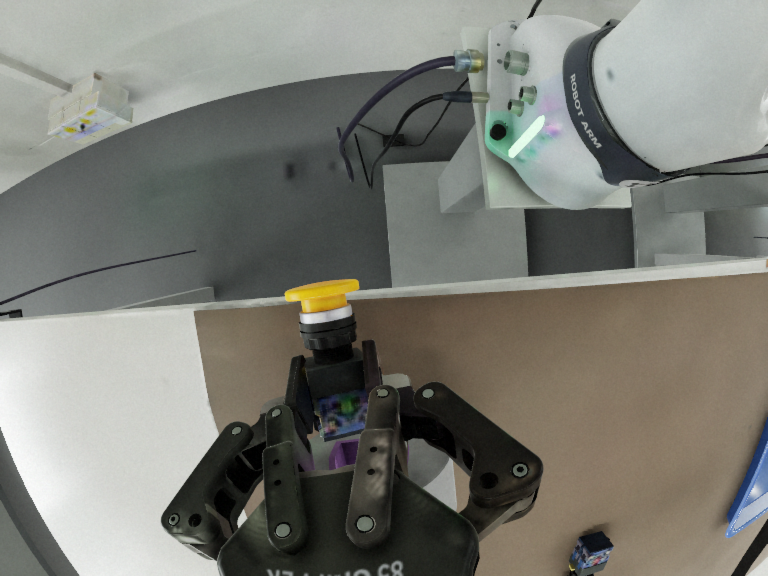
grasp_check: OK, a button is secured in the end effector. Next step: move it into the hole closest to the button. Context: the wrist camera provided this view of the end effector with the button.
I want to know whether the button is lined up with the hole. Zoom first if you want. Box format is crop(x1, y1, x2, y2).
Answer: crop(190, 250, 490, 550)
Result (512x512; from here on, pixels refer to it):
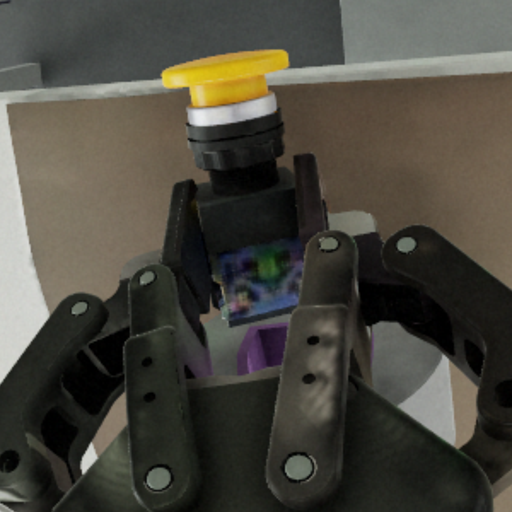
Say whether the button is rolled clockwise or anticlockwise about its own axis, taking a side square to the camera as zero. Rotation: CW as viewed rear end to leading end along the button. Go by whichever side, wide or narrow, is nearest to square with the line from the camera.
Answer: Anticlockwise
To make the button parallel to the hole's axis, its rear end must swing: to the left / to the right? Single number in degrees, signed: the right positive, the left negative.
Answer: -1
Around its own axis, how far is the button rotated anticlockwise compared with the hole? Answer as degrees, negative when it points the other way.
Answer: 16
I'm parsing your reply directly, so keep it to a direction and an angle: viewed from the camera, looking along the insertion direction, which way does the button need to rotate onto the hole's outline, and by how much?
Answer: clockwise 16°
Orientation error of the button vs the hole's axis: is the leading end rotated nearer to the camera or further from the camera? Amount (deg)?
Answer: 1° nearer
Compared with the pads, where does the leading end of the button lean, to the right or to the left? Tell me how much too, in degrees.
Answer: 5° left
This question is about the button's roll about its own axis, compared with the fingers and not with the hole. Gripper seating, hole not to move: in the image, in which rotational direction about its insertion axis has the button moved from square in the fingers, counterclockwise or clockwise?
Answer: Counterclockwise
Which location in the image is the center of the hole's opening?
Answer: (304, 346)
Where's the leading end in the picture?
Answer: (268, 298)
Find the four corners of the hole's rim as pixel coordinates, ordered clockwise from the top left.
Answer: (251, 330), (359, 314), (366, 363), (243, 379)
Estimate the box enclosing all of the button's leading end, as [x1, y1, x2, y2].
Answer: [211, 270, 333, 330]
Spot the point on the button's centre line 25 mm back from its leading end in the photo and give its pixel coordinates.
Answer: (253, 227)
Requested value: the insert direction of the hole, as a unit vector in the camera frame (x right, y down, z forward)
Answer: [0.16, 0.98, 0.10]
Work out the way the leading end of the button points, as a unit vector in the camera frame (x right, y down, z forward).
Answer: [0.15, 0.99, 0.08]
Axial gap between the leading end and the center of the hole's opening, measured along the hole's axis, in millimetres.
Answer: 20.8 mm
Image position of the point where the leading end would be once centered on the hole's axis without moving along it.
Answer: (293, 293)
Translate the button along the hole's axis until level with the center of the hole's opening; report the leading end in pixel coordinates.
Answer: (281, 350)
